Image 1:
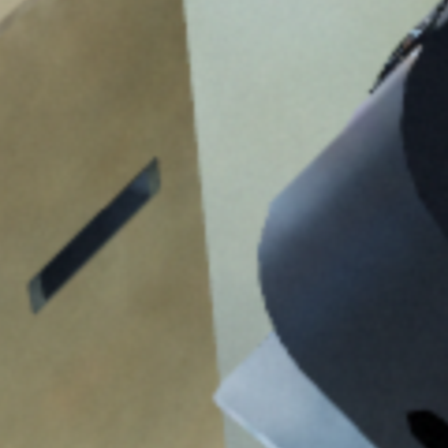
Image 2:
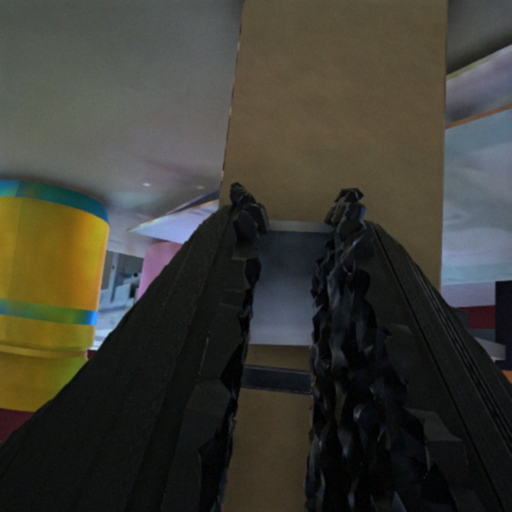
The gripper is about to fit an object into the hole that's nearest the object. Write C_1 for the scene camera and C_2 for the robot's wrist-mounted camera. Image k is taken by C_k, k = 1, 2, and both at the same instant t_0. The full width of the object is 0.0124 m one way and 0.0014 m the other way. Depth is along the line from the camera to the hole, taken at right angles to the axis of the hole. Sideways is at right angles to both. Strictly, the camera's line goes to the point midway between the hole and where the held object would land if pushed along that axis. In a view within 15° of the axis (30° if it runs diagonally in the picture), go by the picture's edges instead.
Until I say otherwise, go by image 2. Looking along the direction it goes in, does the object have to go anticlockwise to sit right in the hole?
No

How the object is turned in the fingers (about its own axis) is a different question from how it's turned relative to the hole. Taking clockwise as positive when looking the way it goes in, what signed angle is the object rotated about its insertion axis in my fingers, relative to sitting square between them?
-6°

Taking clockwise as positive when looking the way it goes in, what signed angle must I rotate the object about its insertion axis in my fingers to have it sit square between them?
6°

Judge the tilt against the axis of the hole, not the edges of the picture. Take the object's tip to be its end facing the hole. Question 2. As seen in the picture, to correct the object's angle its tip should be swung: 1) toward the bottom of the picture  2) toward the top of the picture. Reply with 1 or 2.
2

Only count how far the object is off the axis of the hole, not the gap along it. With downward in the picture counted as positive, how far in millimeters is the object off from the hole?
-6 mm

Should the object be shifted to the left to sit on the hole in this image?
No

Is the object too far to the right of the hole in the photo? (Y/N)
N

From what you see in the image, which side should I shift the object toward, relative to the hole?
The right

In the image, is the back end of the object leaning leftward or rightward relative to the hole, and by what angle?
Rightward, 4°

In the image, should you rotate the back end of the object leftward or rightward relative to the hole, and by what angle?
Leftward, 4°

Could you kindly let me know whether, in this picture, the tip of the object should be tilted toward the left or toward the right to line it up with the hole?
The tip should be tilted toward the right.
